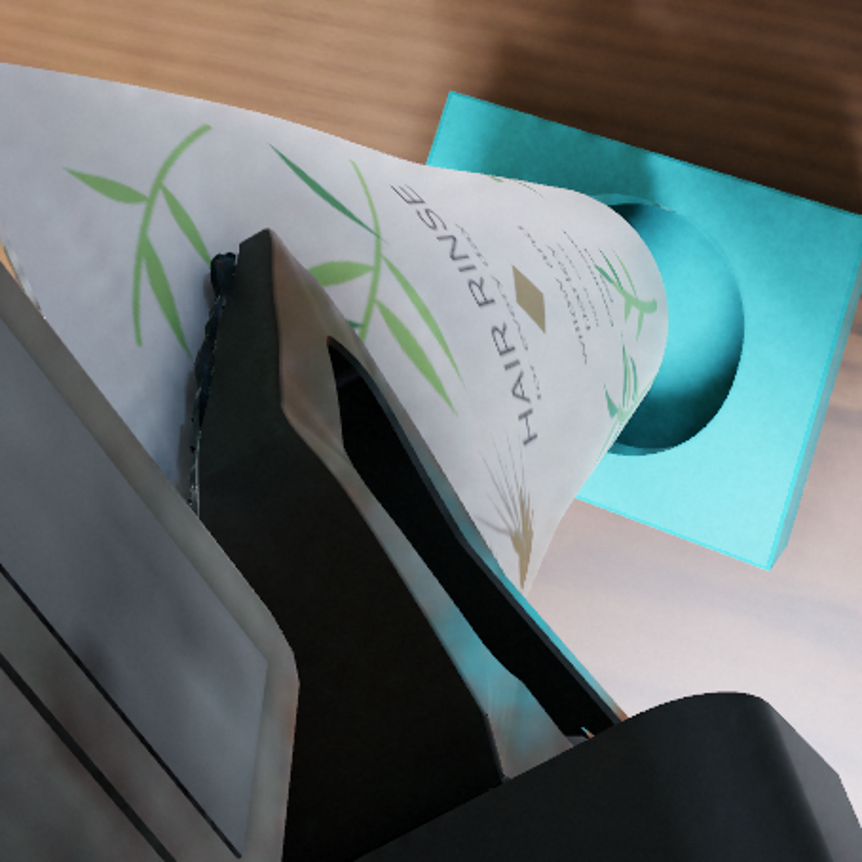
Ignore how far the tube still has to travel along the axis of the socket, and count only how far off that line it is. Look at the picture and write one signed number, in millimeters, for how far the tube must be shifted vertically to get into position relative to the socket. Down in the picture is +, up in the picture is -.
+1.2 mm

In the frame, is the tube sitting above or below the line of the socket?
Above

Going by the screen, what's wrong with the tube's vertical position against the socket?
It's high

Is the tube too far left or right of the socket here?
left

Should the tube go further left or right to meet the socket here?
right

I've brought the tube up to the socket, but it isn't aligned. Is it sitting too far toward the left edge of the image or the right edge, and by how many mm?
The left edge, 11.3 mm

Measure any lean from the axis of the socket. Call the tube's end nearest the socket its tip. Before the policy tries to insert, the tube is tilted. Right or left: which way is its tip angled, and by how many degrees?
Left, 3 degrees

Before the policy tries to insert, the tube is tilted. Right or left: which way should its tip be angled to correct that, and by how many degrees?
Right, 3 degrees

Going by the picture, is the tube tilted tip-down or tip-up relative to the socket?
tip-up

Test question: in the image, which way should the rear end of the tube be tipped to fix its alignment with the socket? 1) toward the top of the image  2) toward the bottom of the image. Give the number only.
1
